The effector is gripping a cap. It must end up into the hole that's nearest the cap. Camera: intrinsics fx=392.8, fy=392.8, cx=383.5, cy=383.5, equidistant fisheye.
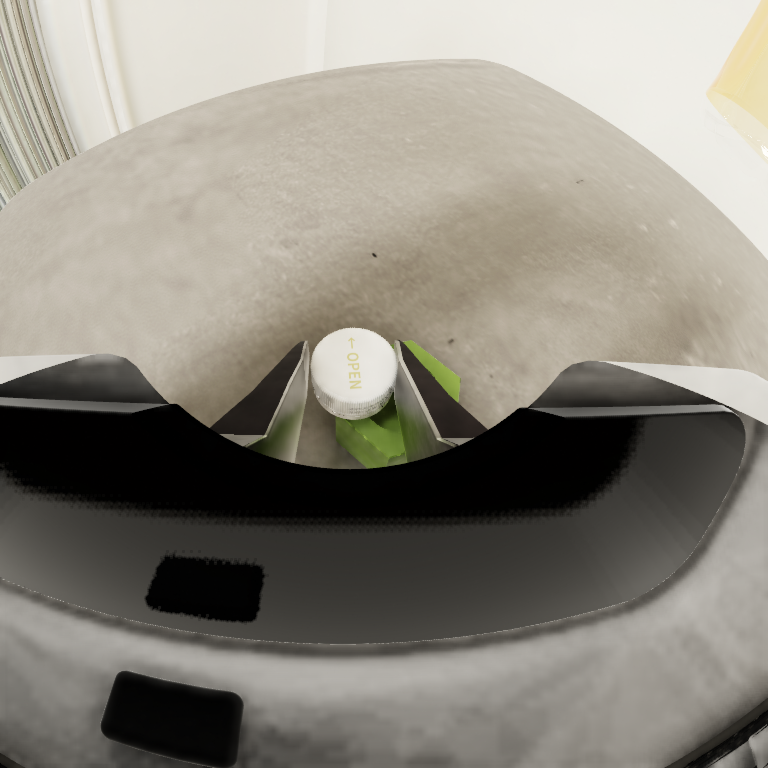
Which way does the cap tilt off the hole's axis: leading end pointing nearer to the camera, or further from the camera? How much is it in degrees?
1 degree further

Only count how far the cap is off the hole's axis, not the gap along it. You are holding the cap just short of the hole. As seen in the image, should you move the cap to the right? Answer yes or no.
Yes

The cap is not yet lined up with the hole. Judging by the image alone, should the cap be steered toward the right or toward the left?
Toward the right

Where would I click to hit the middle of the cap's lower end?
(353,382)

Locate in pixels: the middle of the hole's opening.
(401,394)

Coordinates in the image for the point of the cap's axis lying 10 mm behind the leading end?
(354,369)

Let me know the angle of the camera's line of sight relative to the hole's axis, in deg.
28

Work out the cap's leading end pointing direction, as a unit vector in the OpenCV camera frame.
[-0.10, 0.45, 0.89]

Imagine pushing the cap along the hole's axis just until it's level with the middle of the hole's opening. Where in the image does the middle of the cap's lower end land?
(353,385)

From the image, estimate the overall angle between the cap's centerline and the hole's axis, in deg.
1
